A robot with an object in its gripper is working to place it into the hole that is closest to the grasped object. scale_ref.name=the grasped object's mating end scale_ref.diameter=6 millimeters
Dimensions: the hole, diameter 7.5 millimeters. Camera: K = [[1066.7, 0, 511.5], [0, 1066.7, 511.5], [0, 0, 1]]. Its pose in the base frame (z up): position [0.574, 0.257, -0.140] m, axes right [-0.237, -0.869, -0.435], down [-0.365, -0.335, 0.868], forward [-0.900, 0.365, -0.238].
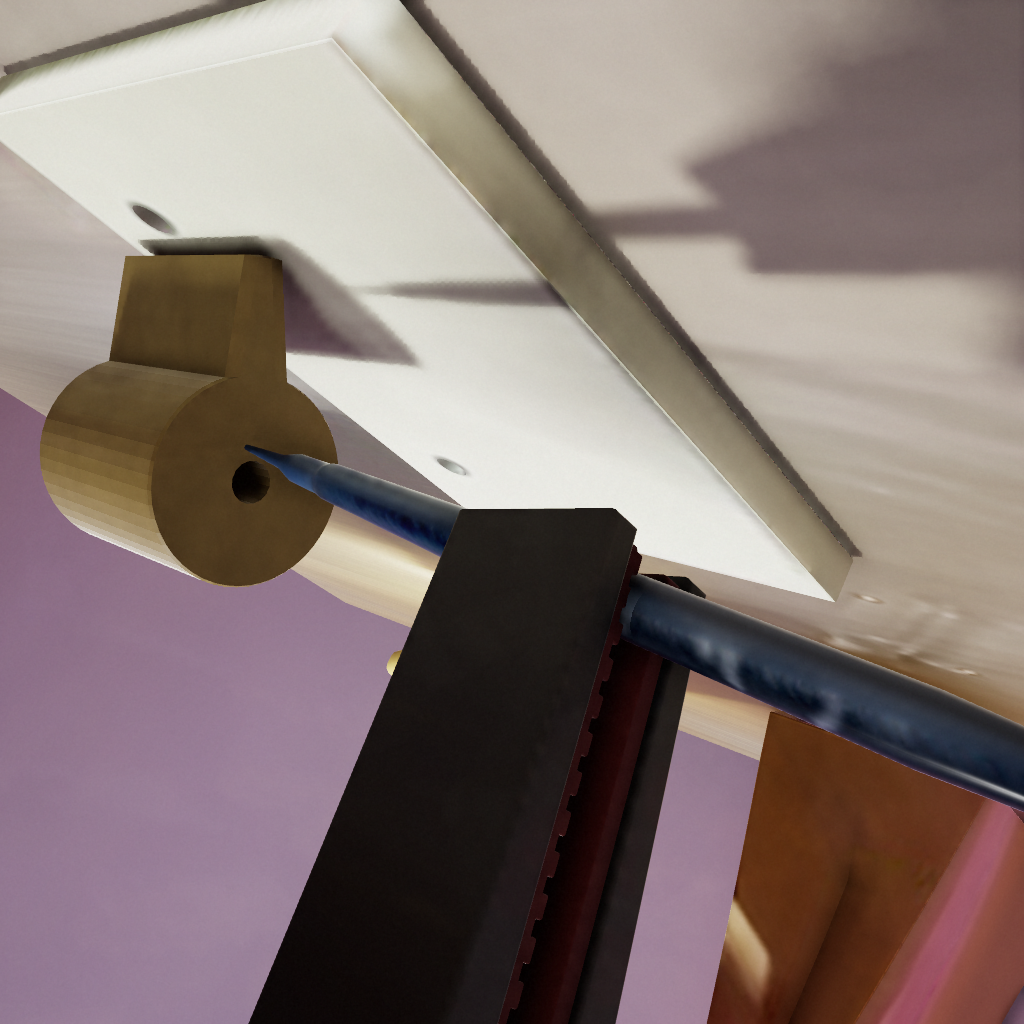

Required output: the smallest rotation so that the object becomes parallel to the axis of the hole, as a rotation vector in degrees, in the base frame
[5, 2, 0]
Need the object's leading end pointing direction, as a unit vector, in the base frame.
[-0.40, 0.91, -0.09]
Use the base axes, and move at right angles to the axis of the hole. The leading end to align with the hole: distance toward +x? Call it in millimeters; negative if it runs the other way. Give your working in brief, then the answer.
Move toward the bottom of the picture ≈ 5.7 mm, along [-0.28, -0.12, 0.95]
Move further from the camera ≈ 3.7 mm, along [-0.87, -0.38, -0.31]
x: 5.7 × -0.28 + 3.7 × -0.87 = -4.8 mm
=> -4.8
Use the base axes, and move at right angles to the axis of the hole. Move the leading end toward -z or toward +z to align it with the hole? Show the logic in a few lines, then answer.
Move toward the bottom of the picture ≈ 5.7 mm, along [-0.28, -0.12, 0.95]
Move further from the camera ≈ 3.7 mm, along [-0.87, -0.38, -0.31]
z: 5.7 × 0.95 + 3.7 × -0.31 = 4.3 mm
=> +z
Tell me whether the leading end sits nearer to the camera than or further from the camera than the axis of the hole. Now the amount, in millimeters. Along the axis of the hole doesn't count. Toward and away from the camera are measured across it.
Nearer, 3.7 mm
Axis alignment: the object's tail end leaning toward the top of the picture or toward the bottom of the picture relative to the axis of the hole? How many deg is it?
Down, 5°
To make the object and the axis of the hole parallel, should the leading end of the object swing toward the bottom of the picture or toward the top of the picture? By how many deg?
Down, 5°
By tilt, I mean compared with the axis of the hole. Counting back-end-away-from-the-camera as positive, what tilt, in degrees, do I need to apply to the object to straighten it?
2 degrees
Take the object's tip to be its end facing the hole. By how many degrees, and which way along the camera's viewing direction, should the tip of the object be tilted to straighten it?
2° toward the camera
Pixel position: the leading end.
[246, 447]
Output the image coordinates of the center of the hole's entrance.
[251, 482]
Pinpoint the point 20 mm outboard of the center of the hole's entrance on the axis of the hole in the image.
[317, 500]
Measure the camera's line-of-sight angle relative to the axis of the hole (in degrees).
32°
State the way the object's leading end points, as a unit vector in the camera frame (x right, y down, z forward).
[-0.66, -0.24, 0.71]
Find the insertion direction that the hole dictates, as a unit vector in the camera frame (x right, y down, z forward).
[-0.70, -0.16, 0.69]
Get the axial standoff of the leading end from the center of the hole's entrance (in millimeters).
1.9 mm
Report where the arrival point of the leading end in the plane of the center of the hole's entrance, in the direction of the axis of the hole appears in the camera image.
[241, 446]
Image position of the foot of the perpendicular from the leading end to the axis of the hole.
[257, 483]
